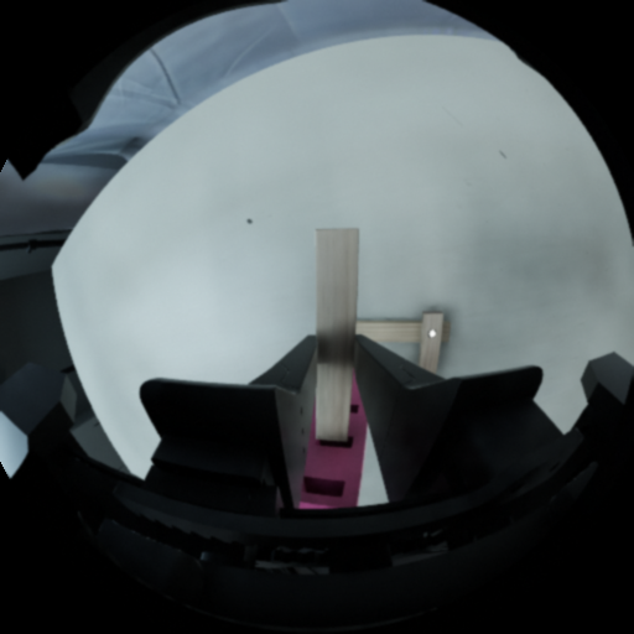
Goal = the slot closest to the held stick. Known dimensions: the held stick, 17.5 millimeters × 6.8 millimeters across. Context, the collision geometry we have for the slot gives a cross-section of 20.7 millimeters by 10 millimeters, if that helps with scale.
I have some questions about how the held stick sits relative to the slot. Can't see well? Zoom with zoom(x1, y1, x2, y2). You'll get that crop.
zoom(260, 330, 420, 490)
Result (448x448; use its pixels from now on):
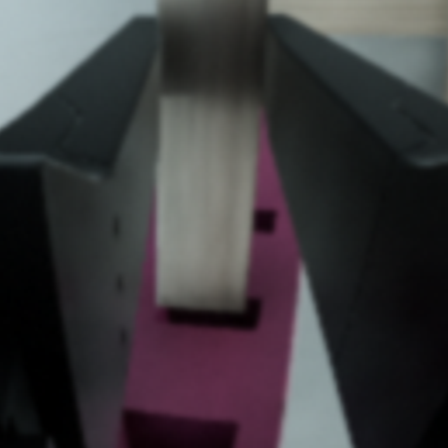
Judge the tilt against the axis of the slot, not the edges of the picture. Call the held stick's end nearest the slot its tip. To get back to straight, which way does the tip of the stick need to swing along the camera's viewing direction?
Toward the camera
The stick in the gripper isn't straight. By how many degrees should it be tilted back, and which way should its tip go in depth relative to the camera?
4°, tip toward the camera
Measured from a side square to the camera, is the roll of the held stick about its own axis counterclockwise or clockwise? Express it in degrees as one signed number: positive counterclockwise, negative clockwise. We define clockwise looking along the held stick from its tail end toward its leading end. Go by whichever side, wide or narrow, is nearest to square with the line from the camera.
-1
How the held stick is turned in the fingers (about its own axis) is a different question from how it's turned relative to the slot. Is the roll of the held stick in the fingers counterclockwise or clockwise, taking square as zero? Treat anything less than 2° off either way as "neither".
Clockwise
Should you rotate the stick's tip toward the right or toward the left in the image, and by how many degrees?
Toward the right, 4°
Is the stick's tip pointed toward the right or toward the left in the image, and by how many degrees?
Toward the left, 4°
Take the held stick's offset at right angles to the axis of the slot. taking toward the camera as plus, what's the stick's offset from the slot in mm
-2 mm
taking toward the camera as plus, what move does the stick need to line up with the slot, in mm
+2 mm
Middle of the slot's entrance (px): [209, 310]
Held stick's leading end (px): [201, 300]
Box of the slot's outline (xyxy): [154, 291, 262, 330]
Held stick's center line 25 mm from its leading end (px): [206, 208]
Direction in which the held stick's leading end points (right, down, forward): [0.00, 0.96, 0.29]
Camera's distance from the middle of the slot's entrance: 14.3 cm
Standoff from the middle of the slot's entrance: 1 mm
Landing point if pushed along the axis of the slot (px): [202, 304]
